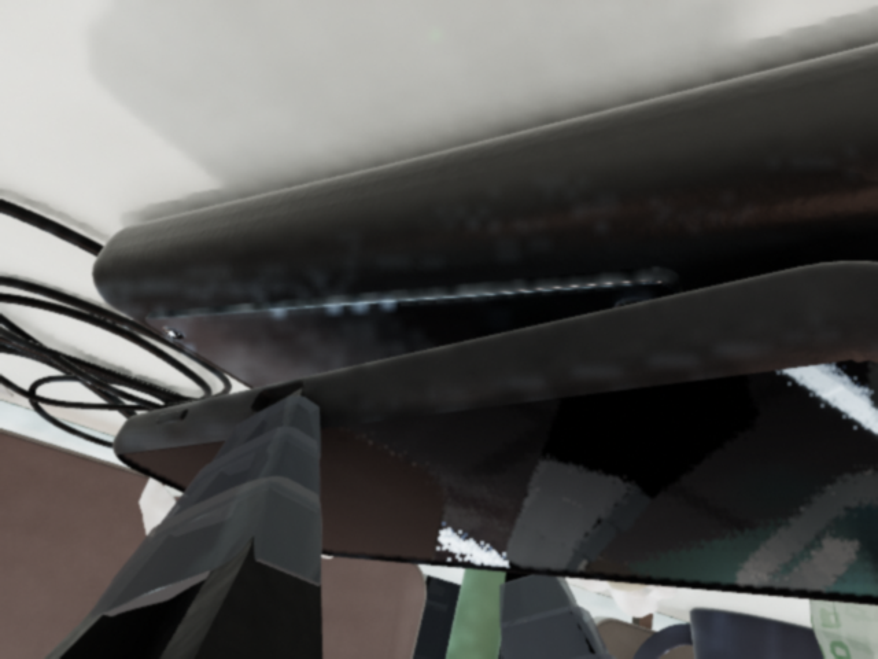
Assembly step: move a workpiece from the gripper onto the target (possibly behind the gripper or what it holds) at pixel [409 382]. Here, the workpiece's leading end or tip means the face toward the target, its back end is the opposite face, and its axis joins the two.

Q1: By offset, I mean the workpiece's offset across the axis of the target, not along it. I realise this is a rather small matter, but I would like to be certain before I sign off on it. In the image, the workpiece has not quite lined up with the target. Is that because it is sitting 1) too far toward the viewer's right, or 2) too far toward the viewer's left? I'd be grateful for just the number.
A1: 1
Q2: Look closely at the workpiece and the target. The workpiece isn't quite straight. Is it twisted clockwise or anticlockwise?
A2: anticlockwise
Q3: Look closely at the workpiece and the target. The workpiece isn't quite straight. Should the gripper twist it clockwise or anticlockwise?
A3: clockwise
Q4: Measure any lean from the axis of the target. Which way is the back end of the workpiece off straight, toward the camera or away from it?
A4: Toward the camera, by 8°.
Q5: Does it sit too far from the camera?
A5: Yes.
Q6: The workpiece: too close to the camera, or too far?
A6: Too far
